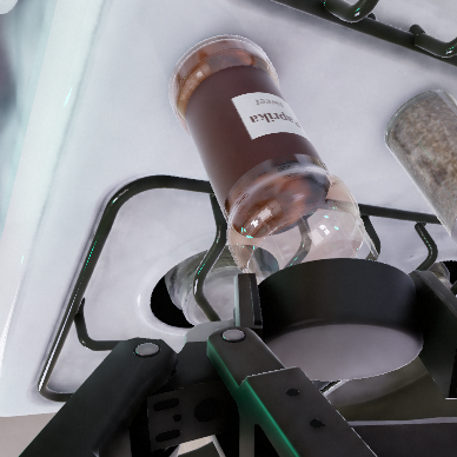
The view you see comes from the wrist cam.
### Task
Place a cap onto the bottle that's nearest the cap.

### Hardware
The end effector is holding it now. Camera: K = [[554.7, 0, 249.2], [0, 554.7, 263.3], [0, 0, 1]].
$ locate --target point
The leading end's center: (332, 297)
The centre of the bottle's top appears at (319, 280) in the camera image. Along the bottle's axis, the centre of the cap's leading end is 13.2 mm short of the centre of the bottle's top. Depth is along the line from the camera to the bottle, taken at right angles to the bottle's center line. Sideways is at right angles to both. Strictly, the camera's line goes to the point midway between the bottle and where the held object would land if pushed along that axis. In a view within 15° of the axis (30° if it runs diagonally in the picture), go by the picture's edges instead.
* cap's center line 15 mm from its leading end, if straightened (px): (353, 338)
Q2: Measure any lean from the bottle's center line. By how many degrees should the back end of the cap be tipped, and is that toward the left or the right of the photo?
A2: 20.1°, toward the right.
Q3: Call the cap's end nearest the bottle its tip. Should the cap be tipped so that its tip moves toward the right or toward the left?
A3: Its tip should move toward the left.
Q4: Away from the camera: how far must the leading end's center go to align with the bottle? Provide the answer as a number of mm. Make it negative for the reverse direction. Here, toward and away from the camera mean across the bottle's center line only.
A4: 9
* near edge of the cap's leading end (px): (313, 259)
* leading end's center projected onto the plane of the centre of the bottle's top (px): (316, 265)
